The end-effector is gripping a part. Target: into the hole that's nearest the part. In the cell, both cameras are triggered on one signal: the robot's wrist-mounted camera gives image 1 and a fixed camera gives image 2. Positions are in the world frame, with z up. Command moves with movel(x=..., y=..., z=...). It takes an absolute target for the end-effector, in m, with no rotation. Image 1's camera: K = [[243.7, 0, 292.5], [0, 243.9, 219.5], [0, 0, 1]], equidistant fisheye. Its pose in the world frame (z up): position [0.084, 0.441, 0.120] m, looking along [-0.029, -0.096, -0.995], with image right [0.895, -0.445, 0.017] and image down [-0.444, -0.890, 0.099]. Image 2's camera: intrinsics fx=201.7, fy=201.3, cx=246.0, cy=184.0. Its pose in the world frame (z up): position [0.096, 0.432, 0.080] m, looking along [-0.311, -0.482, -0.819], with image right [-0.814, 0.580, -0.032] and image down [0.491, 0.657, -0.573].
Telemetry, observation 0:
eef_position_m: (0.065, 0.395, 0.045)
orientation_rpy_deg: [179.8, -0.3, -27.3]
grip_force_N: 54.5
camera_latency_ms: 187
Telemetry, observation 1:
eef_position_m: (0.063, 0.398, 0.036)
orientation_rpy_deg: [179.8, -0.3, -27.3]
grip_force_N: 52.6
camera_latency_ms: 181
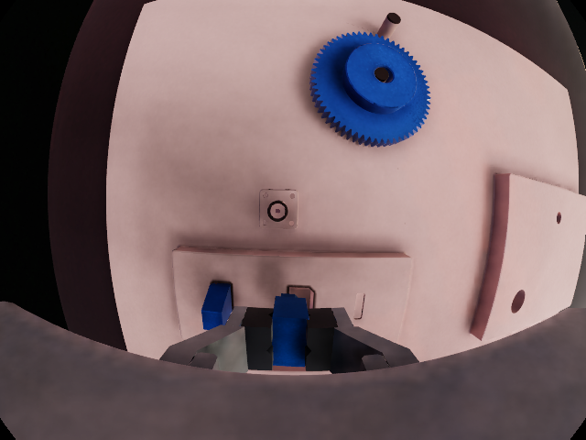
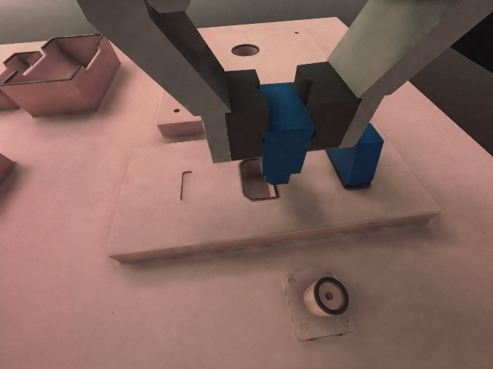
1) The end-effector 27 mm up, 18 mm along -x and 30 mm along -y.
movel(x=0.045, y=0.368, z=0.063)
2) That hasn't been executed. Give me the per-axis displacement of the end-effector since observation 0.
(-0.002, 0.003, -0.009)
